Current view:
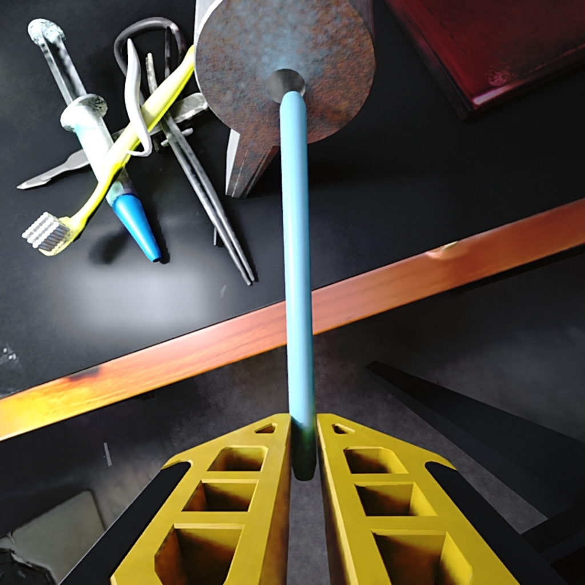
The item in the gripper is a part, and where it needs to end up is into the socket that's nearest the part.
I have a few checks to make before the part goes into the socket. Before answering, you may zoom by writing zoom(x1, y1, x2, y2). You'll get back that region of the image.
zoom(180, 40, 340, 200)
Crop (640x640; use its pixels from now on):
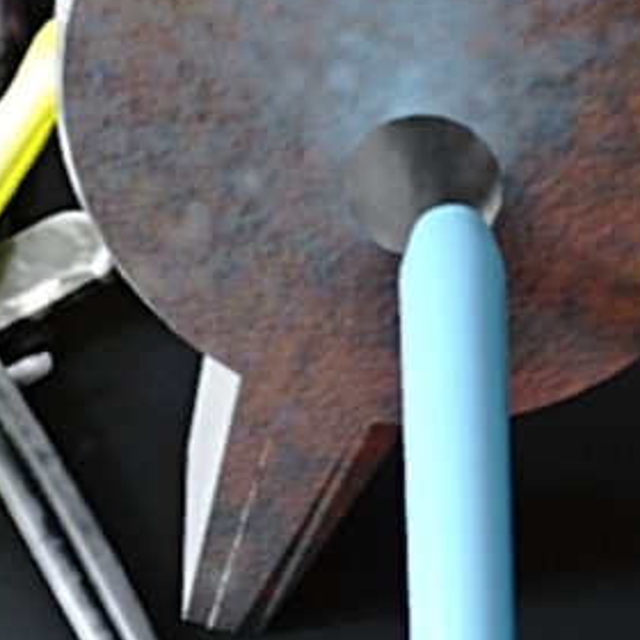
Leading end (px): (451, 238)
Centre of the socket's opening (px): (423, 189)
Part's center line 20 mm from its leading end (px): (458, 454)
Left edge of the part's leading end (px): (407, 239)
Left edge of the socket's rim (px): (343, 190)
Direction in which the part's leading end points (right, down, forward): [-0.03, -0.99, 0.10]
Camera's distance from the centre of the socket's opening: 11.7 cm
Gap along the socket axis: 1.6 mm
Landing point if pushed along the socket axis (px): (451, 221)
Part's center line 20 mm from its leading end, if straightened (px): (454, 444)

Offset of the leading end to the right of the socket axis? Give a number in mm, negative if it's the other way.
2.4

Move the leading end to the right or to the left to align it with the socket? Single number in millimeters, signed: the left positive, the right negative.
2.4

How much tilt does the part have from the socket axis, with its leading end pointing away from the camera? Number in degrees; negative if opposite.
-4

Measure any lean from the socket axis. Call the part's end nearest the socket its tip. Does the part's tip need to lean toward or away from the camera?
It needs to lean away from the camera.

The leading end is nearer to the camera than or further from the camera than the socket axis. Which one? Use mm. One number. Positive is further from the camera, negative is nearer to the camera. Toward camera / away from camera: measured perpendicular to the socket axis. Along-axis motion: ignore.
3.1

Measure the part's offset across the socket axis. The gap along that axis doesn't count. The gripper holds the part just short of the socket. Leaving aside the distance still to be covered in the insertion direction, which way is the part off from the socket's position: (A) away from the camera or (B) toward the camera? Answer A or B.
A

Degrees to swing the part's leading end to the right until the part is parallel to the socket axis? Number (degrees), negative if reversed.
1

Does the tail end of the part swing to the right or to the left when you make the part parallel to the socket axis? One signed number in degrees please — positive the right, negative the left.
-1
